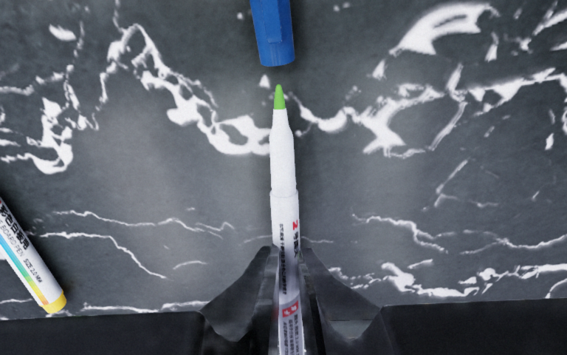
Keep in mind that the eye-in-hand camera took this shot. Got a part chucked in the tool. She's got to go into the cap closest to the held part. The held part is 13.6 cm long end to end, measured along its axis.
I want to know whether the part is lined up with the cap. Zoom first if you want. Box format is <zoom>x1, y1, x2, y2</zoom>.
<zoom>210, 30, 350, 170</zoom>
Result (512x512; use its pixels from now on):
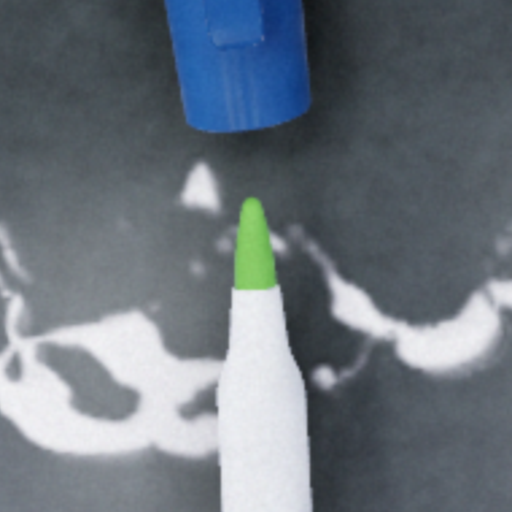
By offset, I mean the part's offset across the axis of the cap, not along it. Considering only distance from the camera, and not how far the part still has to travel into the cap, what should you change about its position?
Move it farther from the camera
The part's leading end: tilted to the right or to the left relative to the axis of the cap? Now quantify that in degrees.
5° right
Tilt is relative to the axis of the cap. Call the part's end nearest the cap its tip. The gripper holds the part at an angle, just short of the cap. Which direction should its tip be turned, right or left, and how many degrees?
Left, 5 degrees
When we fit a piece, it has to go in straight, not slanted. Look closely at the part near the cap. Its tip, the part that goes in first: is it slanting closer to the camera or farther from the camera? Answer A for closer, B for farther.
B
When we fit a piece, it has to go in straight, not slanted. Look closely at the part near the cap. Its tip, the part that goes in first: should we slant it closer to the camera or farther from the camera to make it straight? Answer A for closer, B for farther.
A
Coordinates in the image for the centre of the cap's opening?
[248, 112]
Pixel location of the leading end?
[251, 197]
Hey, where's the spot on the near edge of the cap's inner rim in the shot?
[250, 127]
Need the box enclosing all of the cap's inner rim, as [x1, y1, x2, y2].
[195, 95, 302, 129]
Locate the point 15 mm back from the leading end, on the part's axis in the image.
[260, 367]
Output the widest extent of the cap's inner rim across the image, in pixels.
109
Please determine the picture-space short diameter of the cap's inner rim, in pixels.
31
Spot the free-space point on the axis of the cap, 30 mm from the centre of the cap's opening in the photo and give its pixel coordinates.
[290, 421]
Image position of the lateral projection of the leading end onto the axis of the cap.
[258, 182]
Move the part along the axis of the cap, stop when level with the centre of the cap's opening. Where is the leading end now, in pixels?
[241, 125]
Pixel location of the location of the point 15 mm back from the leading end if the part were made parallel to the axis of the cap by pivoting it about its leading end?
[273, 356]
